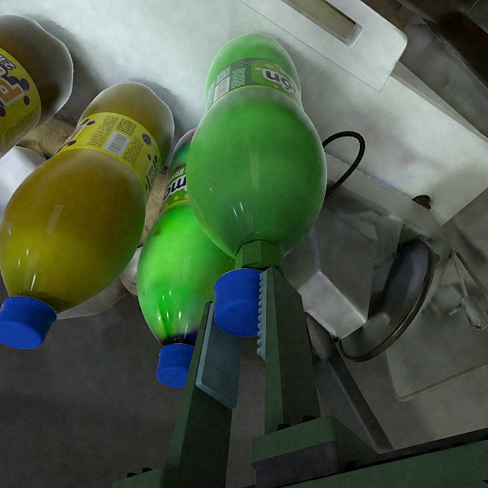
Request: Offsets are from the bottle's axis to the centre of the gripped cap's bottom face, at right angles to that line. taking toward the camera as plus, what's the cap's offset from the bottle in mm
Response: -3.0 mm
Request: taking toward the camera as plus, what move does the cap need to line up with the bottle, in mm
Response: +3.0 mm
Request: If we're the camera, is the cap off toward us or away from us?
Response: away from us
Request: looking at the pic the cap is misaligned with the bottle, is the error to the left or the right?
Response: to the left
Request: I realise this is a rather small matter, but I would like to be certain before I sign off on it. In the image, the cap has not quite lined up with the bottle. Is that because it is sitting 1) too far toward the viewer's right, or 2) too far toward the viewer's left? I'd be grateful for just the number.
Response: 2
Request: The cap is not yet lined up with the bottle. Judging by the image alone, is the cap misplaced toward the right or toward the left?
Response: Toward the left
